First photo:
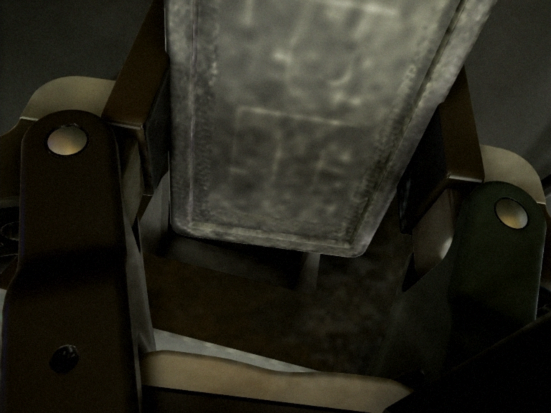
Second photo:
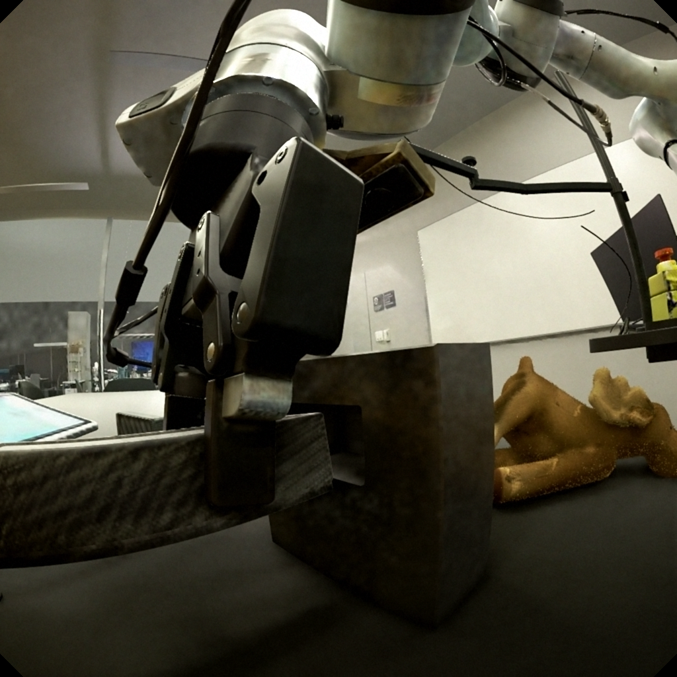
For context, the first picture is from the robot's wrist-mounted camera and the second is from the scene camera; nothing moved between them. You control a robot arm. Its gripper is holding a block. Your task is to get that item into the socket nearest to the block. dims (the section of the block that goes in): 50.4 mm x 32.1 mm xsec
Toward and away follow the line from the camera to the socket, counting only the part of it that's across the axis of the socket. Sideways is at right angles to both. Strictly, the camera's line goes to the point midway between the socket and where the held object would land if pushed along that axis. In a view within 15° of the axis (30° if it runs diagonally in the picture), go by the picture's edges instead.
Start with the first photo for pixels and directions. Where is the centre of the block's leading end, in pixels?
[271, 205]

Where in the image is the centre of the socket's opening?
[235, 226]

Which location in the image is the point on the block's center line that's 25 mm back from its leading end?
[287, 136]

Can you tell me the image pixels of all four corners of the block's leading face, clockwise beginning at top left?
[196, 155], [351, 180], [358, 262], [173, 236]

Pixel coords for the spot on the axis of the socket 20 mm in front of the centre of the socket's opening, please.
[247, 178]

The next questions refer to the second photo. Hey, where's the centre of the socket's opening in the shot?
[321, 440]

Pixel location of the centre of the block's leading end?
[294, 448]

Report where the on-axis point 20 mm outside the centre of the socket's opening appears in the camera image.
[282, 449]

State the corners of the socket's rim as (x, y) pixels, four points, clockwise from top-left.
[285, 400], [361, 405], [366, 487], [291, 464]

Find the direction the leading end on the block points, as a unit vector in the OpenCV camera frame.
[0.69, 0.01, 0.72]

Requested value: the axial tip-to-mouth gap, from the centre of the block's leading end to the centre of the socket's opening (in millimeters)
9

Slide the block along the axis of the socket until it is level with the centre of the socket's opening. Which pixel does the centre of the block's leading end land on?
[310, 444]

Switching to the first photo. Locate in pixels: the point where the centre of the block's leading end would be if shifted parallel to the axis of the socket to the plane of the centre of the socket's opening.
[265, 225]

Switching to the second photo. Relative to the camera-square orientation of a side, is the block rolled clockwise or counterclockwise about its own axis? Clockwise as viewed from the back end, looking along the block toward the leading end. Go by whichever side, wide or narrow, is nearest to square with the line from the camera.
clockwise

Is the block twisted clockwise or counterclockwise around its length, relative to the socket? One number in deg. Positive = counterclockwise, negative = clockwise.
6

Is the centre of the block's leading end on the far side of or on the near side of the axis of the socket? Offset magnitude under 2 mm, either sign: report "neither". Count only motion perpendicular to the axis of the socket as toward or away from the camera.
far side

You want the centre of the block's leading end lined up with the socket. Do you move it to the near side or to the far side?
near side

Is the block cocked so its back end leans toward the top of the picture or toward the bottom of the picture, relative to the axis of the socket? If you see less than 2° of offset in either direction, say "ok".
ok

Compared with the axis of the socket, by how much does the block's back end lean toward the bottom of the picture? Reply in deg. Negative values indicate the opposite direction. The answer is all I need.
1

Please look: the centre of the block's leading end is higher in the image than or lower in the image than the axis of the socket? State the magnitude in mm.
1 mm lower

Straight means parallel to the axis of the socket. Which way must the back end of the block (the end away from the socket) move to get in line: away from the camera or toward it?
Away from the camera

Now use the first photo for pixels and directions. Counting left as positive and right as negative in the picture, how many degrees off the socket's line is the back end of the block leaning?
3°

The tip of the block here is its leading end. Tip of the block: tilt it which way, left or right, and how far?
3° to the left
